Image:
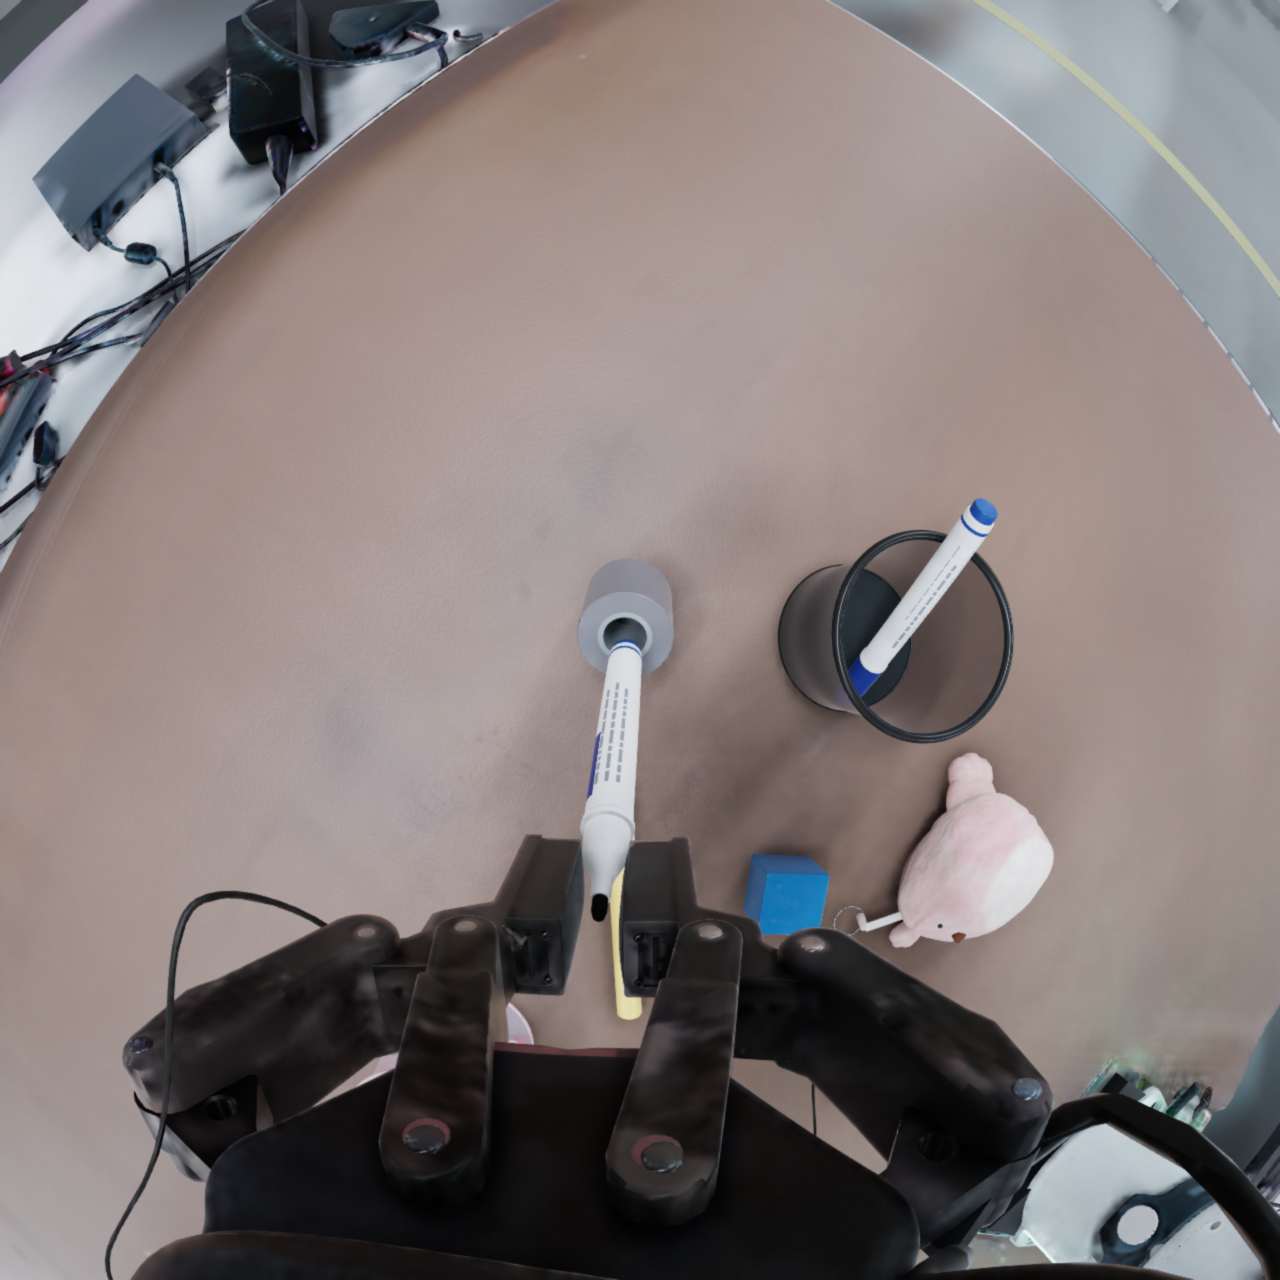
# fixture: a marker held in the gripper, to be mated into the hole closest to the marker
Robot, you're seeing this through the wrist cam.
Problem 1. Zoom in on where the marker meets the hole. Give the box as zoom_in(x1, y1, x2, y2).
zoom_in(550, 630, 680, 760)
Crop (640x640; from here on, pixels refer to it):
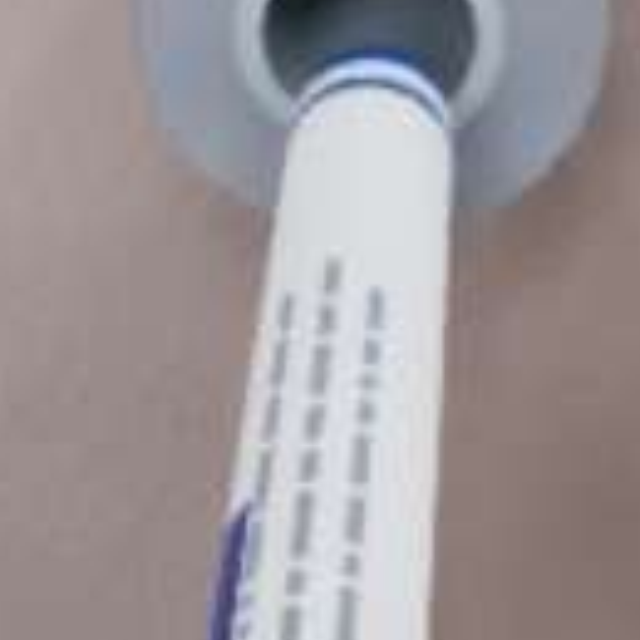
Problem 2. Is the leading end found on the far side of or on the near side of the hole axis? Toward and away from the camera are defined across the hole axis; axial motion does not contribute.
Far side
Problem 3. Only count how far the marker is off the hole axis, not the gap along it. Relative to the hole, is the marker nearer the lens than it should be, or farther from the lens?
Farther
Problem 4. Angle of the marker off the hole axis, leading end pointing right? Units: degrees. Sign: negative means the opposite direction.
0
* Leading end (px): [375, 103]
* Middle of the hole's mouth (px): [369, 35]
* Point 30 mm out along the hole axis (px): [351, 213]
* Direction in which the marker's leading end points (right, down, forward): [0.03, -0.45, 0.89]
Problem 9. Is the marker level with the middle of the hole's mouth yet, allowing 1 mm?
Yes
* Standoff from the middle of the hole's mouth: 0 mm
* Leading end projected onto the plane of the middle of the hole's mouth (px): [375, 102]
